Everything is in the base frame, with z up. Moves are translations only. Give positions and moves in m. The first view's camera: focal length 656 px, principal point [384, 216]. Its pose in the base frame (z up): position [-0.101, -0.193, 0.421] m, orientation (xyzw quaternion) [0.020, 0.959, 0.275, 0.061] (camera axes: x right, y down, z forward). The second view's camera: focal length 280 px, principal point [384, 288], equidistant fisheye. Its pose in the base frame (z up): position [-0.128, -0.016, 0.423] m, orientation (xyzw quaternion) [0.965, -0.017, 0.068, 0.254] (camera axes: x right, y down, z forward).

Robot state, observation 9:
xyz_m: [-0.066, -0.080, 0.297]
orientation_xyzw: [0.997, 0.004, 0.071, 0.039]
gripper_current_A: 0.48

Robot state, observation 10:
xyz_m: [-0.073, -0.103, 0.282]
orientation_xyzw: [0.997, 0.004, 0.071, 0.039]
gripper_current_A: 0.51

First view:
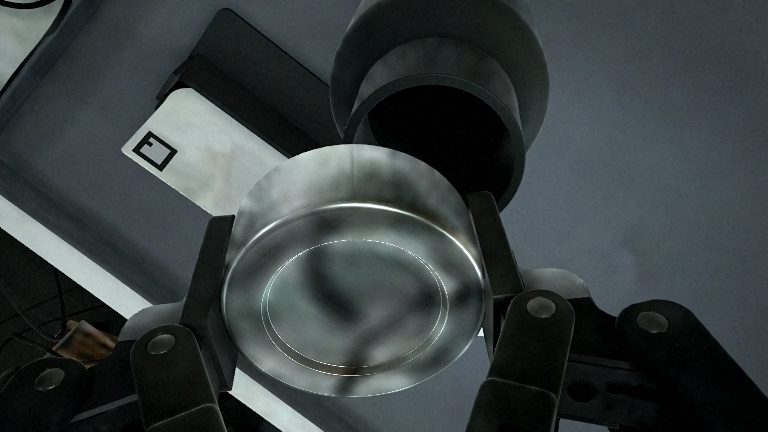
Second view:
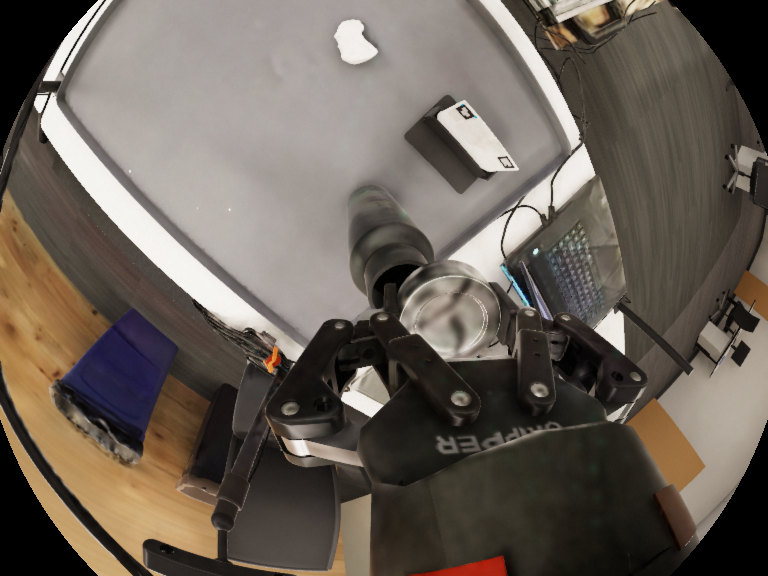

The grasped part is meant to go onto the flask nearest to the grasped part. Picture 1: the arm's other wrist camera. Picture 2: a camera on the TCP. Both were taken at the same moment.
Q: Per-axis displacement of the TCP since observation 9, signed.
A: [-0.007, -0.023, -0.015]
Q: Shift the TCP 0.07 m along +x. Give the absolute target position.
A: [-0.003, -0.103, 0.282]
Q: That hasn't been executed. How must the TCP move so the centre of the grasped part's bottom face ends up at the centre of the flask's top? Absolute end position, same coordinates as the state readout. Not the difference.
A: [-0.091, -0.111, 0.253]
